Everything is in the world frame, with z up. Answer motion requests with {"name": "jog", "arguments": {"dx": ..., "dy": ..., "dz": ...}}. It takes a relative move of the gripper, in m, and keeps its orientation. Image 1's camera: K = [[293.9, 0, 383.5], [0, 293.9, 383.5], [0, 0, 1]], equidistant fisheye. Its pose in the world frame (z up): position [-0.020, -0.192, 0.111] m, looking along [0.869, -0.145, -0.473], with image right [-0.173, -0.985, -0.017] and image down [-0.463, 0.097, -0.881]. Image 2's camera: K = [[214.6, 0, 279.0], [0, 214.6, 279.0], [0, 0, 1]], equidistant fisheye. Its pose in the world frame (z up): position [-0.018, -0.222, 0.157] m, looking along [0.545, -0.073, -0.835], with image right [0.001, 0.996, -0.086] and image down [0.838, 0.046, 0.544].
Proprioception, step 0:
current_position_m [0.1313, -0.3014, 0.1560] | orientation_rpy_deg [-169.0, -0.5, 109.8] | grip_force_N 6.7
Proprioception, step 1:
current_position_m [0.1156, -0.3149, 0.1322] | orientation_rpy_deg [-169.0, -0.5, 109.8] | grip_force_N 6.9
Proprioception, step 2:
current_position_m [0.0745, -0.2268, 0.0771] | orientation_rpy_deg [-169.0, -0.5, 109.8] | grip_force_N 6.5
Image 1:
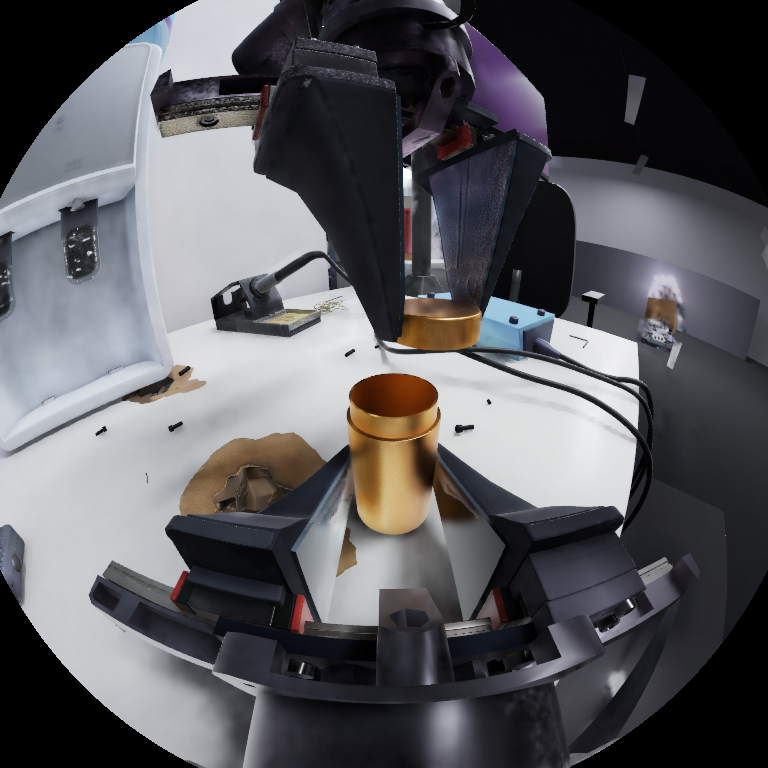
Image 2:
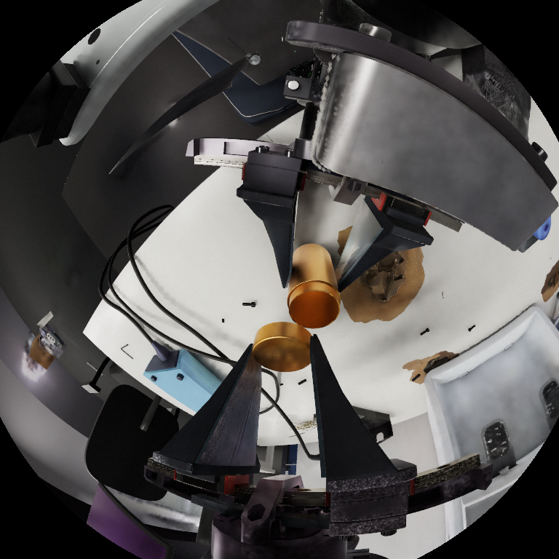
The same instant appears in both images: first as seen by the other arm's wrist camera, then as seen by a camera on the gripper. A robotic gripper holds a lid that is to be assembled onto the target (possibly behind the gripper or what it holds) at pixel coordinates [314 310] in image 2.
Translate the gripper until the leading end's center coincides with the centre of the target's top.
{"name": "jog", "arguments": {"dx": -0.0104, "dy": 0.0167, "dz": -0.0164}}

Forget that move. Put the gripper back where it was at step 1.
{"name": "jog", "arguments": {"dx": 0.0411, "dy": -0.0881, "dz": 0.0551}}

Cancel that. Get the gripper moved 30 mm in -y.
{"name": "jog", "arguments": {"dx": 0.0000, "dy": -0.0300, "dz": 0.0000}}
